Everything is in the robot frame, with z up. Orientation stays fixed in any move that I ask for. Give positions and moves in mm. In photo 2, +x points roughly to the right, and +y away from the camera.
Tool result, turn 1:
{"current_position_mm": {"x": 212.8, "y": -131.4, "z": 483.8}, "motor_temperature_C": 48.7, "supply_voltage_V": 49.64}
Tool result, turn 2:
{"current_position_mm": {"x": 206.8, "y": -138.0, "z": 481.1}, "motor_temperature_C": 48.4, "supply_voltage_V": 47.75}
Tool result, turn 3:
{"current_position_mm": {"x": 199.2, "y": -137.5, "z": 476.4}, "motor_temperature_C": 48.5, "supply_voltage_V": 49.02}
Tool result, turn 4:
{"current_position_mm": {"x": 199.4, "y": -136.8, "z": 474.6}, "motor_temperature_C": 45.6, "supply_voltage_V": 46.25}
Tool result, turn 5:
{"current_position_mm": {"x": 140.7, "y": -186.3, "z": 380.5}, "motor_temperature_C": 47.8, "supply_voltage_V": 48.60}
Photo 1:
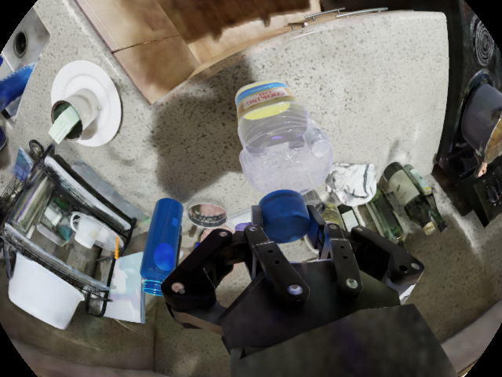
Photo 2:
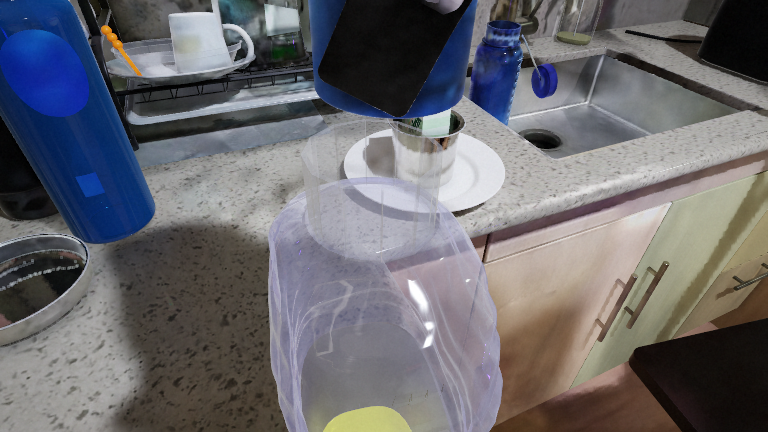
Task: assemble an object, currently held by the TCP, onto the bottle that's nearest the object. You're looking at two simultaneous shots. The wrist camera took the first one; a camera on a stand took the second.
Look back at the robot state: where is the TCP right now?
{"x": 140.7, "y": -186.3, "z": 380.5}

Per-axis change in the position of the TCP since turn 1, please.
{"x": -72.1, "y": -54.9, "z": -103.3}
